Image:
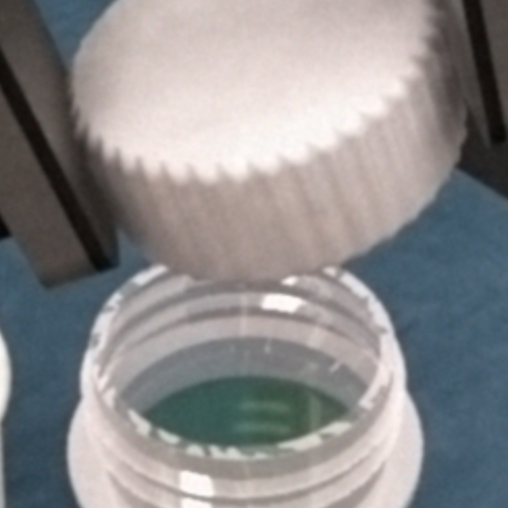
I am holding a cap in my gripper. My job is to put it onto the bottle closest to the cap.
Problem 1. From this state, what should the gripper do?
Tilt the cap's tail end 14.9 degrees right and 3.5 degrees away from the camera, pivoting on its lower end. Move the cap 5 mm left and 14 mm towards the camera. Then push it straight on.
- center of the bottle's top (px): (243, 344)
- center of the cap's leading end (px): (285, 150)
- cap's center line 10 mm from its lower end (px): (258, 71)
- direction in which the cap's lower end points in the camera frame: [0.20, 0.60, 0.78]
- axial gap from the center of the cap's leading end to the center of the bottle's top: 13 mm
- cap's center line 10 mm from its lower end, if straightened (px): (285, 64)
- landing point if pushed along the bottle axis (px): (286, 250)
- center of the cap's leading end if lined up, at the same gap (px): (239, 243)
